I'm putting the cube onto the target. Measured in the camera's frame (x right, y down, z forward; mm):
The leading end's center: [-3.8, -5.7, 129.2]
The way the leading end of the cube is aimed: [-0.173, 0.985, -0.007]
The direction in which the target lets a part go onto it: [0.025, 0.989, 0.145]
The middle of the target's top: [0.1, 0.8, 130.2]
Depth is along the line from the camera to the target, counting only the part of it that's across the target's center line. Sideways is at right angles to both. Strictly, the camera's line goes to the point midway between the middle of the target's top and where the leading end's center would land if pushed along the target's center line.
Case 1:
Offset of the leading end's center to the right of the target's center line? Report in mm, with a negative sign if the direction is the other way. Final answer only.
-4
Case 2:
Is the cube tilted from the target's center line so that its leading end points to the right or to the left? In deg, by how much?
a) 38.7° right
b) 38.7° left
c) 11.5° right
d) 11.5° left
d
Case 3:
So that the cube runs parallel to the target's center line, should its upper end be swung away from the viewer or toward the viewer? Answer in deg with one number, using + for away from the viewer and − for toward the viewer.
-8.6
